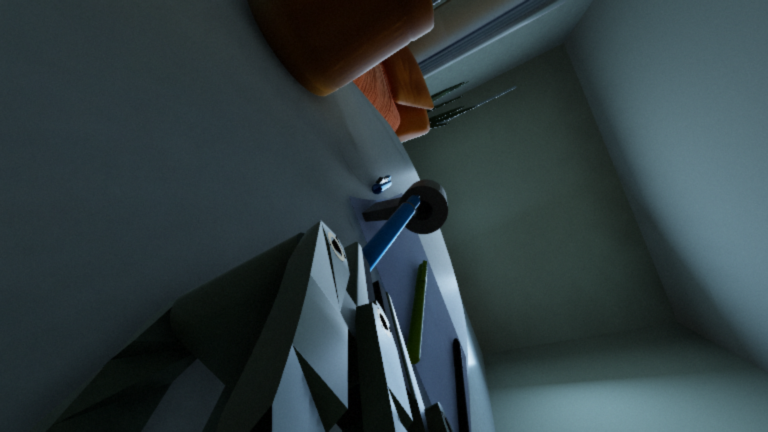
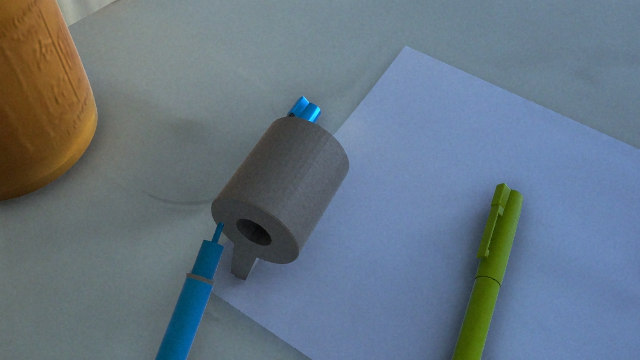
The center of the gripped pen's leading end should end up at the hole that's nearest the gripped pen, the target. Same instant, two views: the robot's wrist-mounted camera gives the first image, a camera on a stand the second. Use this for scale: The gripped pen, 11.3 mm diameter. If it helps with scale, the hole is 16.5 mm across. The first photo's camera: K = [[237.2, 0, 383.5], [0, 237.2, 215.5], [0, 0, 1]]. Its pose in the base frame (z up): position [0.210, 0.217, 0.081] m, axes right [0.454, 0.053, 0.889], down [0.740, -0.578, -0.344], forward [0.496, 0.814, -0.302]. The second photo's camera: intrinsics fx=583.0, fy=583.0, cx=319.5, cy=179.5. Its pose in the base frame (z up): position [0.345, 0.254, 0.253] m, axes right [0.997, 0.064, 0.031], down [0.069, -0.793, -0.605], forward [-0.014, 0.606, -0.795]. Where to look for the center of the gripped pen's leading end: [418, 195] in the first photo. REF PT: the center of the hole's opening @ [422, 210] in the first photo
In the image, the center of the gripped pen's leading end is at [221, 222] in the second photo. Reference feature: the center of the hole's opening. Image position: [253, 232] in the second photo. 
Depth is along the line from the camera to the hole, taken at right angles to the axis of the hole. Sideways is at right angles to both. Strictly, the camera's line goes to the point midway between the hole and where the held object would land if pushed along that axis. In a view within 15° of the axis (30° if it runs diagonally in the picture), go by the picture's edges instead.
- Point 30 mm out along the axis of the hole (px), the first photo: [419, 220]
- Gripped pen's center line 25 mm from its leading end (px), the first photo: [406, 210]
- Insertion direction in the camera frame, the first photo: [0.22, -0.25, 0.94]
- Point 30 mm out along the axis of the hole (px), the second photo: [213, 292]
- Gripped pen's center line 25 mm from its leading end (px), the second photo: [199, 281]
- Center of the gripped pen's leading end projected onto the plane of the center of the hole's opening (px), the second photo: [225, 216]
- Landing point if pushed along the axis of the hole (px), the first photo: [418, 195]

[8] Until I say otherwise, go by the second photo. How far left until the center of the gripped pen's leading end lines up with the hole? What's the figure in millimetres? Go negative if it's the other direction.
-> -12.8

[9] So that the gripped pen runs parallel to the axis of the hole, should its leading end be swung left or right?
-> Right

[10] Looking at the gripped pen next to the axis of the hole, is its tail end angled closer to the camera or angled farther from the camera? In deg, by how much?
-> 14.8° farther

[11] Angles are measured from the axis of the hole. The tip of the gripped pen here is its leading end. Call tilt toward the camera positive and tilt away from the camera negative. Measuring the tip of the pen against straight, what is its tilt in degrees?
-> +14.8°
